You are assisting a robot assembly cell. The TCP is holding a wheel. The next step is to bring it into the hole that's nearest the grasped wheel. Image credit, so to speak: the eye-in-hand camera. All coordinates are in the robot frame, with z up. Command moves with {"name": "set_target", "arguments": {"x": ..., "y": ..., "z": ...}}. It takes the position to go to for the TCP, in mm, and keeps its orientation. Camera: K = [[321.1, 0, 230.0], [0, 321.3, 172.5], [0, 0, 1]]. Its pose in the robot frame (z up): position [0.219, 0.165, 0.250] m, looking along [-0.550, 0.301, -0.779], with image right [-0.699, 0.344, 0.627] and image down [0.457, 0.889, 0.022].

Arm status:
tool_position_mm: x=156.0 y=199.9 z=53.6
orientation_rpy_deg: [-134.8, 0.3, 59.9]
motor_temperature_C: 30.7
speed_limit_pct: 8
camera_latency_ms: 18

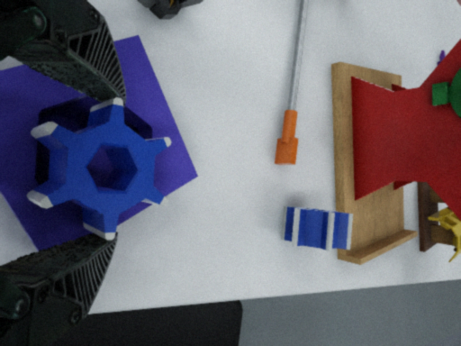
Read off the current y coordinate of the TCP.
199.9
